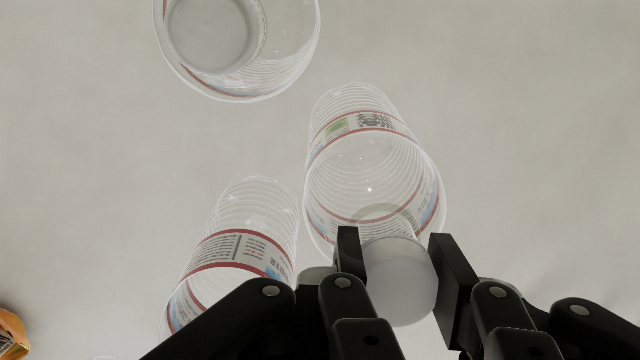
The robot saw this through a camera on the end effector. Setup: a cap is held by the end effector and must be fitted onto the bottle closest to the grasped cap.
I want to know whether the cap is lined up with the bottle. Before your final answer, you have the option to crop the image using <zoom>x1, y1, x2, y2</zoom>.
<zoom>280, 150, 470, 340</zoom>
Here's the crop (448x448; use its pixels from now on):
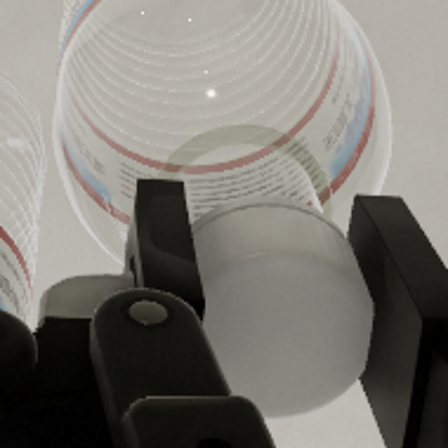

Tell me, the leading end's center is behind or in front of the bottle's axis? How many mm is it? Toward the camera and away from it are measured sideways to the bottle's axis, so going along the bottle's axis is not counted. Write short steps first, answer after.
Leading end at [260, 282], bottle at [240, 211]
Gap along the axis ≈ 18.7 mm
Pushed straight on, it lands at [244, 221]
Its miss has a component of 9.8 px away from the viewer
Scale that way ≈ 5.46 px/mm
Offset = 9.8 / 5.46 = 1.8 mm
=> Behind, 1.8 mm

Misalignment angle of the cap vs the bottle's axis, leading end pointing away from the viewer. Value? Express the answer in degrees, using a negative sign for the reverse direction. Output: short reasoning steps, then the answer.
Leading end at [260, 282]
10 mm back along its center line: [270, 320]
If it were straight, that would be at [270, 321]
The difference has a component of 0.9 px toward the viewer
At about 6.15 px/mm, that's 0.9 / 6.15 = 0.1 mm
Its rear end leans asin(0.1 / 10) = 1° that way, so its leading end points away from the viewer
=> 1

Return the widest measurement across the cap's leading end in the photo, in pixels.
194 px

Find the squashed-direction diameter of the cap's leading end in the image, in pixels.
166 px

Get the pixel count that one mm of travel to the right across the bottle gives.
6.2

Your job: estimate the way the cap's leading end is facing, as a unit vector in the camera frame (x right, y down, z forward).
[-0.01, -0.34, 0.94]

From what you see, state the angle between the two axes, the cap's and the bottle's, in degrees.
1°
